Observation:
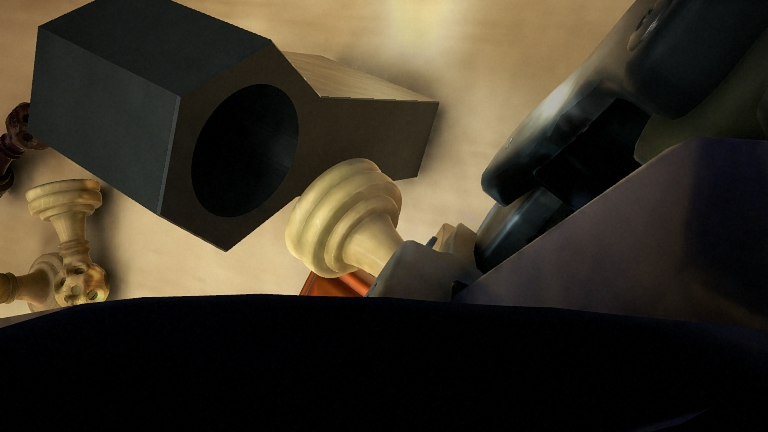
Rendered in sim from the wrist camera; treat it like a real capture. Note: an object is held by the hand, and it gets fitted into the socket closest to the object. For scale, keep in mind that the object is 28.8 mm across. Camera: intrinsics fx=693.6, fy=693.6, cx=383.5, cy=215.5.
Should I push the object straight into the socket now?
Not yet. Tilt the object's tail end 12° toward the top of the picture, pivoting on its leading end. Move the object 2.4 mm toward the top of the picture and 18.8 mm toward the viewer. Then guide it straight in.

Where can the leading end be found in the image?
(333, 209)

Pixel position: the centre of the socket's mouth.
(248, 152)

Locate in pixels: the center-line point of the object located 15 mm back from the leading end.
(375, 246)

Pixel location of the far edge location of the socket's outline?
(287, 173)

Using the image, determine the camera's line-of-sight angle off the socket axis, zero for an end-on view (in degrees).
49°

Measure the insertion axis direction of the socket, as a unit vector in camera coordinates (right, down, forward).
[-0.78, -0.40, 0.48]

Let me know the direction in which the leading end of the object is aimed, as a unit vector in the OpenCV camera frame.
[-0.66, -0.57, 0.49]

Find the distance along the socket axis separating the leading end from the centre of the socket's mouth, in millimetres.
14.7 mm

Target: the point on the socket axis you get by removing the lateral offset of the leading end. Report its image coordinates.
(296, 177)

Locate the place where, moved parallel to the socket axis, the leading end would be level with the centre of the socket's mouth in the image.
(289, 185)

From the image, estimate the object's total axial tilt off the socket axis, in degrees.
12°
